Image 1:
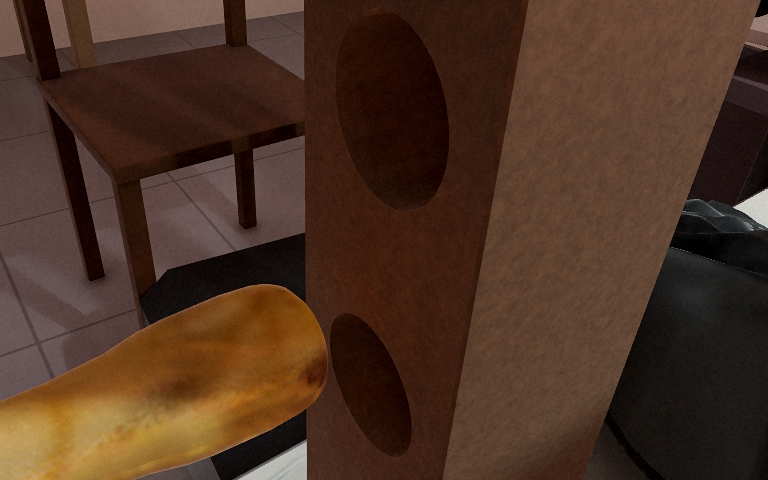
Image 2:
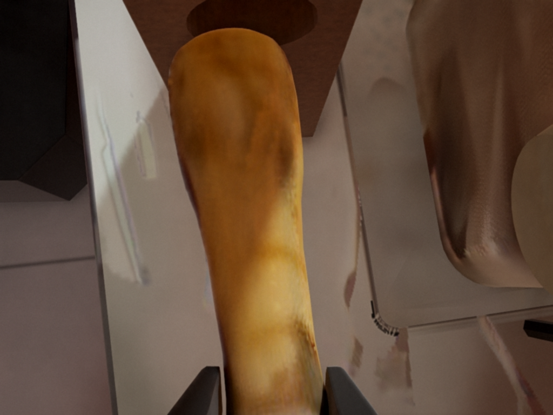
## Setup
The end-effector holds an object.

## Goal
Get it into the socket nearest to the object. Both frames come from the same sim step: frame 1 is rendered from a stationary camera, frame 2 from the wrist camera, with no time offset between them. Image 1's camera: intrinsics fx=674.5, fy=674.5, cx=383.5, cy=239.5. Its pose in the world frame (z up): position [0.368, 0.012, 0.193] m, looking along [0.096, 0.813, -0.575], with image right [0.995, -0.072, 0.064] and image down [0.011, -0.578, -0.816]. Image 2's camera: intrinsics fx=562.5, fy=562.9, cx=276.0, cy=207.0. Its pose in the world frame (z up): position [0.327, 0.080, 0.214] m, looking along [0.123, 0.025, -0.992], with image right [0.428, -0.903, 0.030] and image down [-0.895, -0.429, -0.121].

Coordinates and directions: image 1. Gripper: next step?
Swing the object's back end 2 deg up in the image and 4 deg away from the camera, pivoting on its leading end. Move the object 13 mm down in the image and 6 mm away from the camera. Then slide it straight in.
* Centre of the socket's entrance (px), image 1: (367,384)
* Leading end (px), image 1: (310,333)
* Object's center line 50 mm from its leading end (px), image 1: (26,456)
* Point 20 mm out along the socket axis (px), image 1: (277,424)
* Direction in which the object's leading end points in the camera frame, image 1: [0.79, -0.29, 0.55]
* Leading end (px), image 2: (224,40)
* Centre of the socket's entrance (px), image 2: (252,23)
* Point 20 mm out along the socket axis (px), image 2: (258,107)
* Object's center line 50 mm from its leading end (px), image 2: (259,285)
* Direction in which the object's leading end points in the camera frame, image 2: [-0.15, -0.98, 0.14]
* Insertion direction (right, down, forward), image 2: [-0.07, -0.99, 0.12]
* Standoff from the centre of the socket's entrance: 10 mm
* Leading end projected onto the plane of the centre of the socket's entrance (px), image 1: (353,316)
